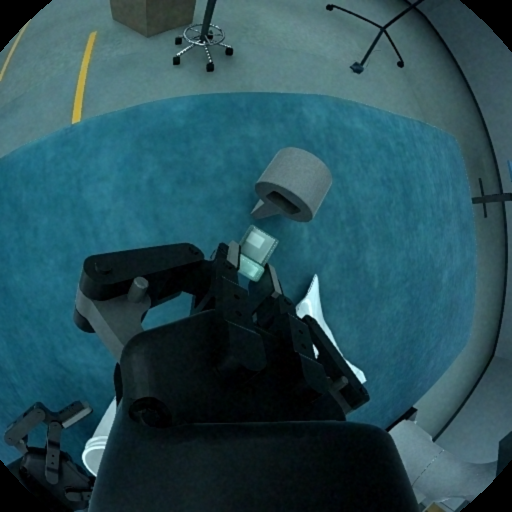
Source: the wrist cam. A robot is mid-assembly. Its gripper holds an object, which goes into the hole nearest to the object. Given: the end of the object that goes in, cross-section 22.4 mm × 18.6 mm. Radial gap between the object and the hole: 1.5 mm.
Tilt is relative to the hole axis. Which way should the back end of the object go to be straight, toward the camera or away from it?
Toward the camera, by 4.8°.
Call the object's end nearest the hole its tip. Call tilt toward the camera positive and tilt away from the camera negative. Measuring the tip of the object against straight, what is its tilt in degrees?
+4.8°
